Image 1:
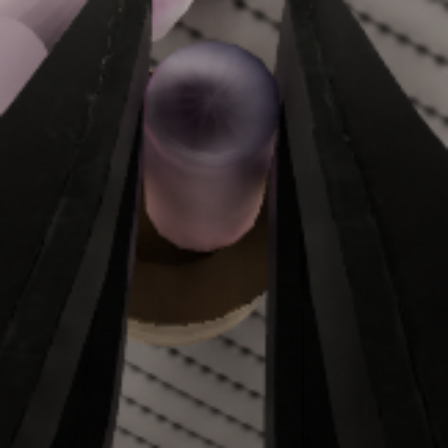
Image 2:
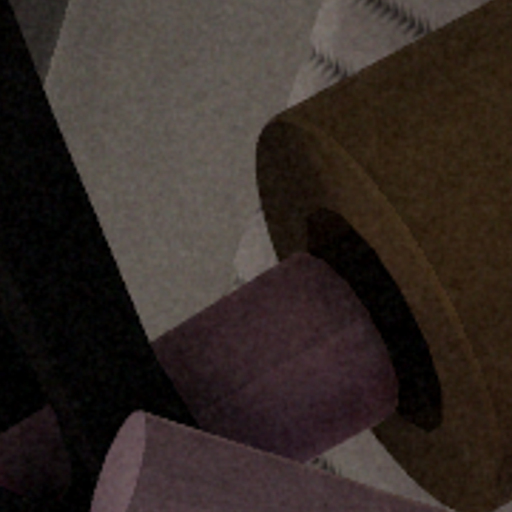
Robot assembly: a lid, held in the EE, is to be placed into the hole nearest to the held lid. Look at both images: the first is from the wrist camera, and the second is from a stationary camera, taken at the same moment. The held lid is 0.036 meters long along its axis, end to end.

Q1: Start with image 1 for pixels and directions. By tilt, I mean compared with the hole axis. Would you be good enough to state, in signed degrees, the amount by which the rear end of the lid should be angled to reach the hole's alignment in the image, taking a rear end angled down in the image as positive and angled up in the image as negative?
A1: +1.8°
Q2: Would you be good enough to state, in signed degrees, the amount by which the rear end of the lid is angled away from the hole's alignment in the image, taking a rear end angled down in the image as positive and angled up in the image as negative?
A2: -1.8°
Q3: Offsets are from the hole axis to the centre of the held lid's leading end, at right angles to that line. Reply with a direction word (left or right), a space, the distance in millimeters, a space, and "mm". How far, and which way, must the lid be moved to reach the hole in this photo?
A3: left 4 mm
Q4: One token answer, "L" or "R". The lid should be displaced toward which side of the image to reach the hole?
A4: L
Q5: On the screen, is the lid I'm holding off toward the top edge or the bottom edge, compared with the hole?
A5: bottom
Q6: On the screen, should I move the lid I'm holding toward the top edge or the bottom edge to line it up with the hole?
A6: top
